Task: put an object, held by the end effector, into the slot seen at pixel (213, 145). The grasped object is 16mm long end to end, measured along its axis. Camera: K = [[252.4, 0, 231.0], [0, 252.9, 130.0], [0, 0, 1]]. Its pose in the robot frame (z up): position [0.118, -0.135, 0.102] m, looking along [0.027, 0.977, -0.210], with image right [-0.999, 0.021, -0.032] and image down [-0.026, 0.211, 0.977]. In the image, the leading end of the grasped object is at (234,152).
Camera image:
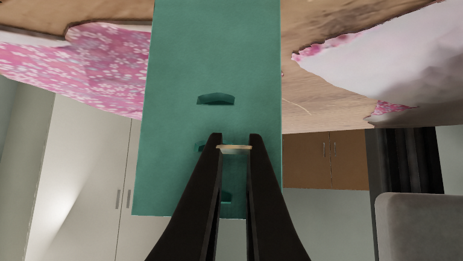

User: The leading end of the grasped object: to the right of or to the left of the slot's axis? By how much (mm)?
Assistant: Right, 8 mm
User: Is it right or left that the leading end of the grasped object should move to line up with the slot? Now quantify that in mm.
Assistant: Left, 8 mm
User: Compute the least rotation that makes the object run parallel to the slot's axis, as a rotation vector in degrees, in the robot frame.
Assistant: [1, 0, 0]
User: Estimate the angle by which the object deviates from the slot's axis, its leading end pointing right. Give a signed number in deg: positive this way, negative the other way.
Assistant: 0
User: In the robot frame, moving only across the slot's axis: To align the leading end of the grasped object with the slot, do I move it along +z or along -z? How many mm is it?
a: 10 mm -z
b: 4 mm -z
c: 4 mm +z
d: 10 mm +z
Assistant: b
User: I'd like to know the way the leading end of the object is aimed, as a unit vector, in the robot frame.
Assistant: [0.00, 1.00, -0.02]
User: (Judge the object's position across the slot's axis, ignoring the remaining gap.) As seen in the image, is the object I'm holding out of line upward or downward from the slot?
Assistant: downward
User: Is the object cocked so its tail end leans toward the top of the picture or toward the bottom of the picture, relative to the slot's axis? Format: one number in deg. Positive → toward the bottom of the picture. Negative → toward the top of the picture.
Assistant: 1
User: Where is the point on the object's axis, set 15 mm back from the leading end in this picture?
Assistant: (233,146)
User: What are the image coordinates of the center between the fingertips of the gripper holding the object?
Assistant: (235,142)
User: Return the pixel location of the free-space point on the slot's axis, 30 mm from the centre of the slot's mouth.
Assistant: (202,127)
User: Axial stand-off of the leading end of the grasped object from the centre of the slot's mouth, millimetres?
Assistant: Hard to tell when looking along the axis: probably 3 to 14 mm. A side view would help.
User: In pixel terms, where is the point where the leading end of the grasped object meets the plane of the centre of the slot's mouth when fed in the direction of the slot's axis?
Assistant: (234,156)
